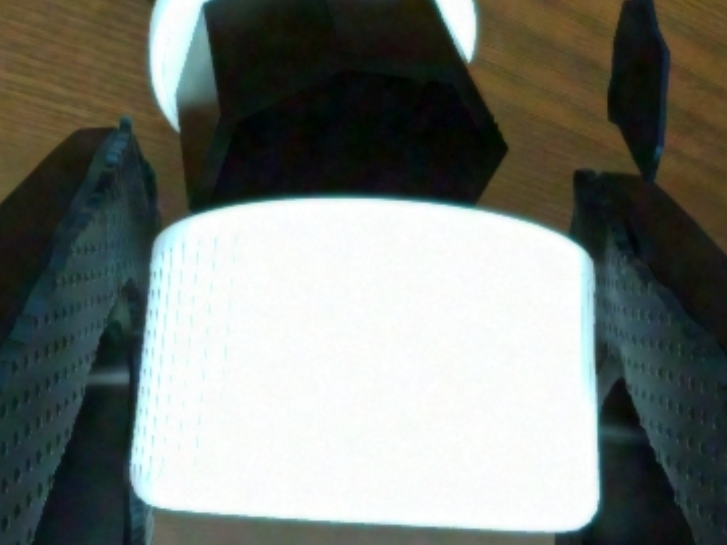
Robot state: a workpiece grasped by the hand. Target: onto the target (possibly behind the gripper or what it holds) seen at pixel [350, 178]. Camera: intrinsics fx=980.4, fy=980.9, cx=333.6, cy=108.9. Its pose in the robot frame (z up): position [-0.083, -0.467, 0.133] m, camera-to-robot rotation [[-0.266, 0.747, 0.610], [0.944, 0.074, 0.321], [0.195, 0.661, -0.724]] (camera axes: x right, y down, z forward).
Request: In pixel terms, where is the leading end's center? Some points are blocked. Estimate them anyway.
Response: [370, 265]
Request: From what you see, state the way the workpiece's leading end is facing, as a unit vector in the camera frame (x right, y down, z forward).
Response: [0.05, -0.92, 0.40]
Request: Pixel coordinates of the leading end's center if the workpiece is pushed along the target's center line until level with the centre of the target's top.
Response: [346, 178]
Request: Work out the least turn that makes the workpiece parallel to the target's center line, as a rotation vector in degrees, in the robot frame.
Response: [-7, -27, 0]
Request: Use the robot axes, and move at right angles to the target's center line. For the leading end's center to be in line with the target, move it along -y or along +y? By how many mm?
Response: 0 mm
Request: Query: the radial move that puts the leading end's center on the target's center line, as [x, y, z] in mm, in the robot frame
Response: [-0.1, 0.4, 0.0]
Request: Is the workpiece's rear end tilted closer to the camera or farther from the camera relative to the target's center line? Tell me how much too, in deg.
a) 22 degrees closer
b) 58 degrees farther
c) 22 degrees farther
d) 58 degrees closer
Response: c
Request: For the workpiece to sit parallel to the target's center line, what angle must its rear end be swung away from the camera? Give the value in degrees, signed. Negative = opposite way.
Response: -22
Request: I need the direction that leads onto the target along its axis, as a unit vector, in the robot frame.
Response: [0.00, 0.00, -1.00]
